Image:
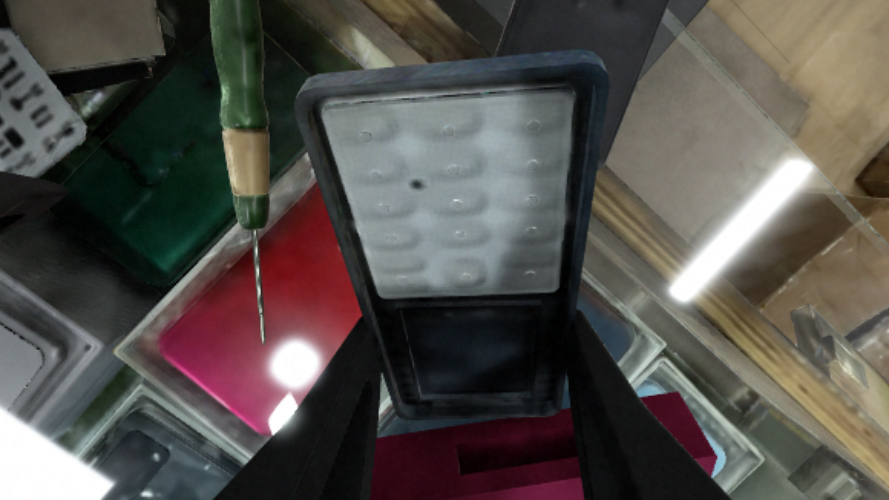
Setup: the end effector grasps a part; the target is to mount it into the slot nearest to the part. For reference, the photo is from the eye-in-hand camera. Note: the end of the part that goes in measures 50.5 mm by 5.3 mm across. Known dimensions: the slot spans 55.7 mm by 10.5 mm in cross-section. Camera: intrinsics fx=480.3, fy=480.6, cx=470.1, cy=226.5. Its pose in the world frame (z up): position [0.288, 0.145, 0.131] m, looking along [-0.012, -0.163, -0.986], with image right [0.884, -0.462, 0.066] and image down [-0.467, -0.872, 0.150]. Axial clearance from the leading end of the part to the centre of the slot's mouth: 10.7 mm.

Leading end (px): (477, 411)
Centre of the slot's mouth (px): (545, 445)
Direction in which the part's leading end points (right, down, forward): [0.06, 0.73, 0.68]
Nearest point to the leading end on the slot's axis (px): (545, 424)
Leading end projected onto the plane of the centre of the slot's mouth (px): (480, 432)

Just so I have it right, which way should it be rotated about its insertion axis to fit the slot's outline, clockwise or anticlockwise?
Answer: Anticlockwise

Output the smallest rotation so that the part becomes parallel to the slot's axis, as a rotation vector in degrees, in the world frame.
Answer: [-10, 4, 0]

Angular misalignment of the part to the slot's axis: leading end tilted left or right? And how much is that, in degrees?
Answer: Left, 1 degree

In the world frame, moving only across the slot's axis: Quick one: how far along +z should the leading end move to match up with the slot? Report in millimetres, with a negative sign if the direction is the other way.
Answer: 7.4

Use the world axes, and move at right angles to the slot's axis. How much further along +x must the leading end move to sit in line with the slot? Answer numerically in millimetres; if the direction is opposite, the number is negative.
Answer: 17.3

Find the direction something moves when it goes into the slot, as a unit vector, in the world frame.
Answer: [-0.33, -0.86, -0.39]

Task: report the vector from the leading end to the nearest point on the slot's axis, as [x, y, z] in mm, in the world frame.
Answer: [17.3, -9.9, 7.4]

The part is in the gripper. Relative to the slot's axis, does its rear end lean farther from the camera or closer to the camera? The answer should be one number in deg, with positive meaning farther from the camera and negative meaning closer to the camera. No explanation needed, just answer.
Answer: -11

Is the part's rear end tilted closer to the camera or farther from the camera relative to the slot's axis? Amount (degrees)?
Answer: Closer, 11 degrees

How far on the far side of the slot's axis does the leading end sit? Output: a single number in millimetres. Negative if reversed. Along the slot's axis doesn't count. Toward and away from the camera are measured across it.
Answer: 5.5

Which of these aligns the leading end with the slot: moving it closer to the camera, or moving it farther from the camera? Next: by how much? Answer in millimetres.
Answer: Closer, 5.5 mm
